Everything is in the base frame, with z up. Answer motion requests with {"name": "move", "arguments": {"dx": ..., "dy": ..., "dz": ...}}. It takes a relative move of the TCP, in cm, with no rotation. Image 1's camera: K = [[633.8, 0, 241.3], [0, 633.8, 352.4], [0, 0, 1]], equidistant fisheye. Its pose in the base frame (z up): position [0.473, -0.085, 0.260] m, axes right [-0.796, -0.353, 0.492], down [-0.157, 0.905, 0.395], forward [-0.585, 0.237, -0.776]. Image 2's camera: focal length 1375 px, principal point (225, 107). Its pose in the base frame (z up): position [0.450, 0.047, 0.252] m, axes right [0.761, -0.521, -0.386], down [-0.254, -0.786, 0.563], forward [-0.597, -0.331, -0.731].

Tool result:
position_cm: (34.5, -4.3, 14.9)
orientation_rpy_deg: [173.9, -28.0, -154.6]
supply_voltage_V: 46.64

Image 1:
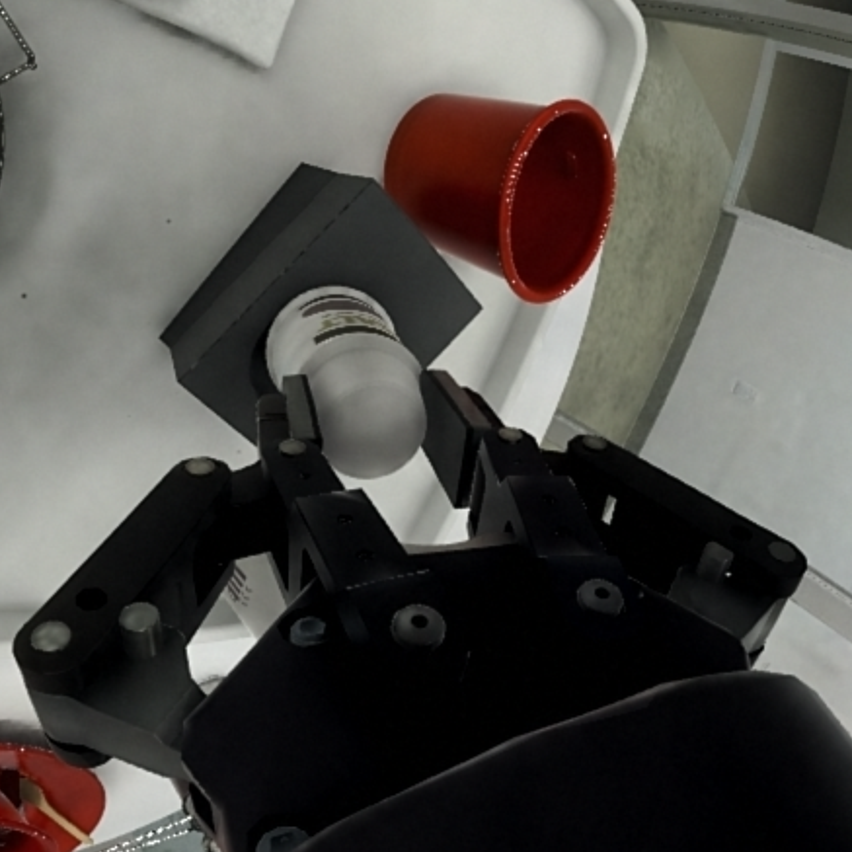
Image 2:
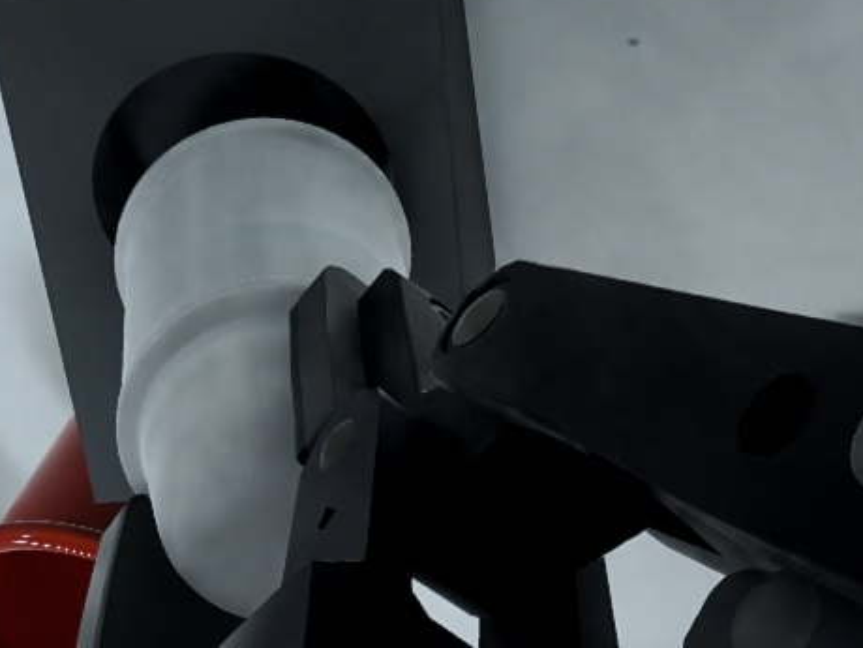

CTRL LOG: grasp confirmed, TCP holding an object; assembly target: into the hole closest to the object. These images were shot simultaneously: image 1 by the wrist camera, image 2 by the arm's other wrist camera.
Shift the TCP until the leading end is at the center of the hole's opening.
{"name": "move", "arguments": {"dx": -0.1, "dy": 0.9, "dz": -0.6}}
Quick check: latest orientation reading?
[173.9, -28.0, -154.6]
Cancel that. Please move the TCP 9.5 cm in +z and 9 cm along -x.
{"name": "move", "arguments": {"dx": -9.0, "dy": 0.0, "dz": 9.5}}
